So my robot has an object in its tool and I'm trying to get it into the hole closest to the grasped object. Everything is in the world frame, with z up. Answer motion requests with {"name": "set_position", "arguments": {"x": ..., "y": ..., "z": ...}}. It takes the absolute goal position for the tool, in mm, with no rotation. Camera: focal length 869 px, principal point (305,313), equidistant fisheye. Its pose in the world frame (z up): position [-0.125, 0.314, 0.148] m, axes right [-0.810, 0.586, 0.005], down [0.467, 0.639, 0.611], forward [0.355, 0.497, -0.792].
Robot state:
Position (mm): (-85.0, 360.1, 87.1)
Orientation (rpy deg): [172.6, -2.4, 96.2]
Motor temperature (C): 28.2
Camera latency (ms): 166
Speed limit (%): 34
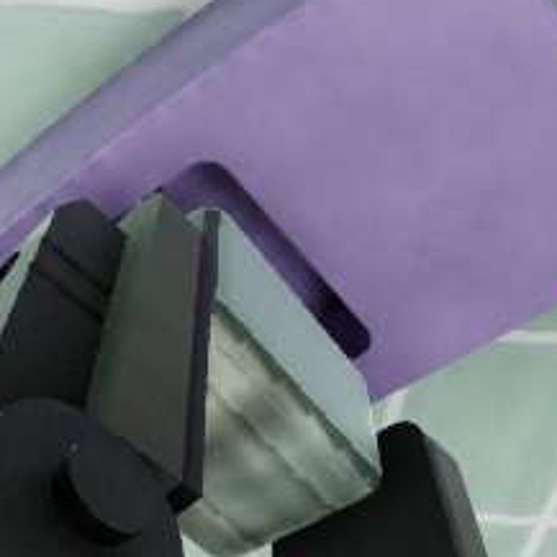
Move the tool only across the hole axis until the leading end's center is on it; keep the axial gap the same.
{"name": "set_position", "arguments": {"x": -86.2, "y": 358.5, "z": 87.1}}
